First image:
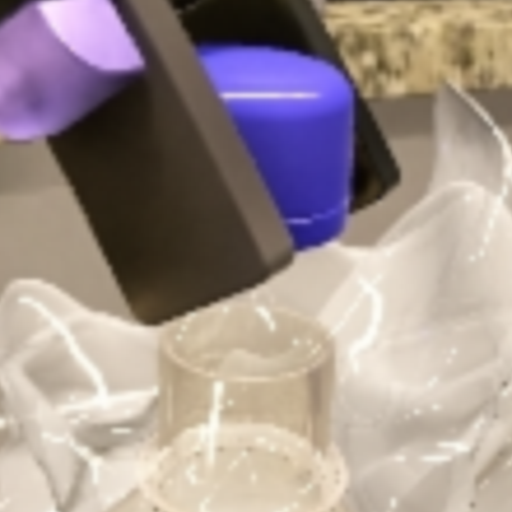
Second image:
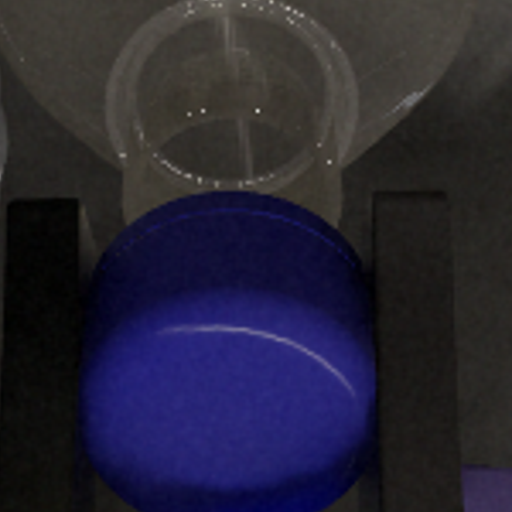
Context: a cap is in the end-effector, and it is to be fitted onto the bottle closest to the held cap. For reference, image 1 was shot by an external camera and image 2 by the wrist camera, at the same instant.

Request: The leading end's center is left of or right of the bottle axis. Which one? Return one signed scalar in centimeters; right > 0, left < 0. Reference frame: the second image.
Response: -0.04
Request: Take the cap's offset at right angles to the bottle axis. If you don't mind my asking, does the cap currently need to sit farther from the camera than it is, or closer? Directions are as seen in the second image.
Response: closer
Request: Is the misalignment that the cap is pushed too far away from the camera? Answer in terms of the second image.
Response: Yes
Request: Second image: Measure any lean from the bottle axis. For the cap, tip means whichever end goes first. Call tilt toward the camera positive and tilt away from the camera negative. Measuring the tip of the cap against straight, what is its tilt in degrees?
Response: -4°
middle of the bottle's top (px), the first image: [246, 340]
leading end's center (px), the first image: [236, 210]
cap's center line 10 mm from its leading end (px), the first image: [239, 138]
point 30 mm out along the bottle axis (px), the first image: [247, 127]
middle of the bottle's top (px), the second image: [231, 202]
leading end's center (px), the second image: [229, 316]
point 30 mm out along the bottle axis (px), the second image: [233, 374]
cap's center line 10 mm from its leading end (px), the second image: [228, 373]
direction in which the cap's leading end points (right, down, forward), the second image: [0.03, -0.60, 0.80]
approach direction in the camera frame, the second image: [0.03, -0.65, 0.76]
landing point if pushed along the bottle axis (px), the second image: [228, 218]
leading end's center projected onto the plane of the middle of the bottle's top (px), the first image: [235, 335]
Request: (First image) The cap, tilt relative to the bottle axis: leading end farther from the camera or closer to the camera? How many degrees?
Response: 2° farther
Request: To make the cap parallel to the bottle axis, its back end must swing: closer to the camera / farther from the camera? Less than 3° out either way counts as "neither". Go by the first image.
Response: neither
